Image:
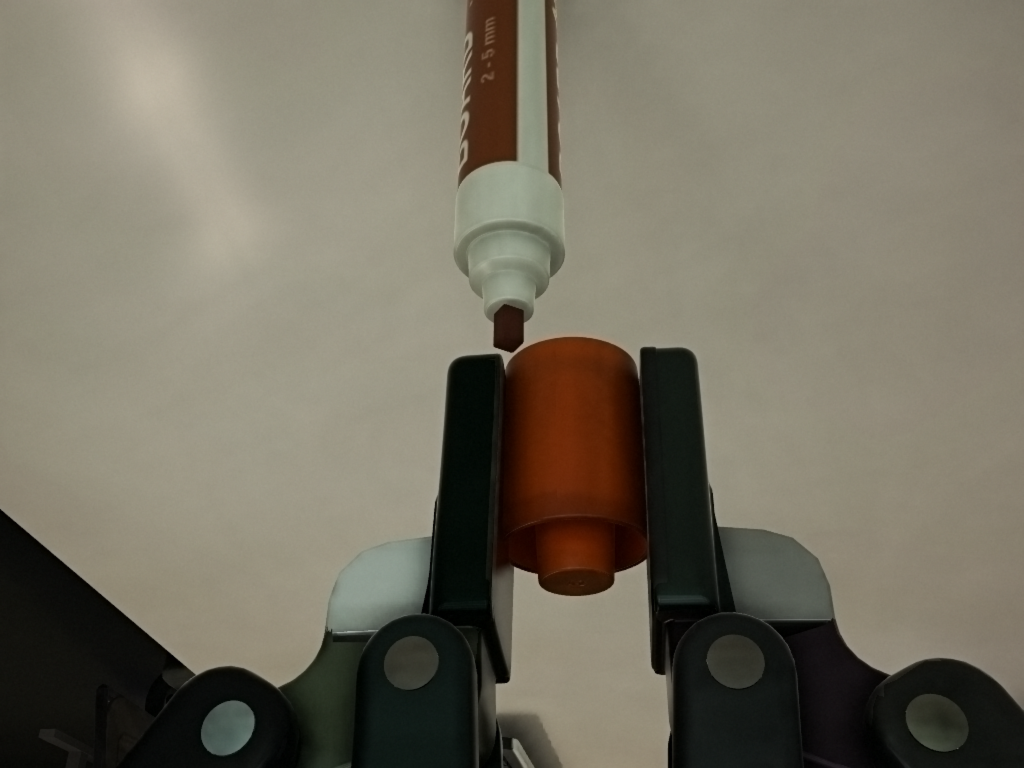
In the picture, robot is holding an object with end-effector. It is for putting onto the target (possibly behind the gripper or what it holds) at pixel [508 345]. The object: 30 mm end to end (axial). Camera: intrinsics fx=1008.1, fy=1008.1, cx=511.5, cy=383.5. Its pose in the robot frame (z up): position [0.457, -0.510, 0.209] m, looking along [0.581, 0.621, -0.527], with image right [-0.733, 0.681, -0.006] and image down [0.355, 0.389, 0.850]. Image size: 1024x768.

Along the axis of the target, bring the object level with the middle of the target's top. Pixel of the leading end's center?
(568, 308)

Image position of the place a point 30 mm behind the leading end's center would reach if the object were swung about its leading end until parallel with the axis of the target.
(576, 582)

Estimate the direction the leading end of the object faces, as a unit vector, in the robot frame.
[0.00, 0.00, -1.00]

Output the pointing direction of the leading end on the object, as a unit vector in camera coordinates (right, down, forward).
[0.01, -0.85, 0.53]

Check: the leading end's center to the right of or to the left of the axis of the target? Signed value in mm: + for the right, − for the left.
8.9

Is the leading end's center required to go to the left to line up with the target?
Yes

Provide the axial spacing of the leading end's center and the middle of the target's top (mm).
10.8 mm

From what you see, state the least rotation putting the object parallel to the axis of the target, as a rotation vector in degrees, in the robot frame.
[0, 0, 0]

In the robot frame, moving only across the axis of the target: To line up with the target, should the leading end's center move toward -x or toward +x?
+x

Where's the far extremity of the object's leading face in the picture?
(569, 406)

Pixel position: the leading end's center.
(570, 372)

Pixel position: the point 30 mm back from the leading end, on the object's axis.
(576, 582)

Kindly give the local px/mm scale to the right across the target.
6.7

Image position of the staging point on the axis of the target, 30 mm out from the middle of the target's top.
(506, 530)

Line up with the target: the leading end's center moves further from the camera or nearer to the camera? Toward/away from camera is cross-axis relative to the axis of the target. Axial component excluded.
Further

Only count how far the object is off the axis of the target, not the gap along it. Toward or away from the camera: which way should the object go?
Away from the camera
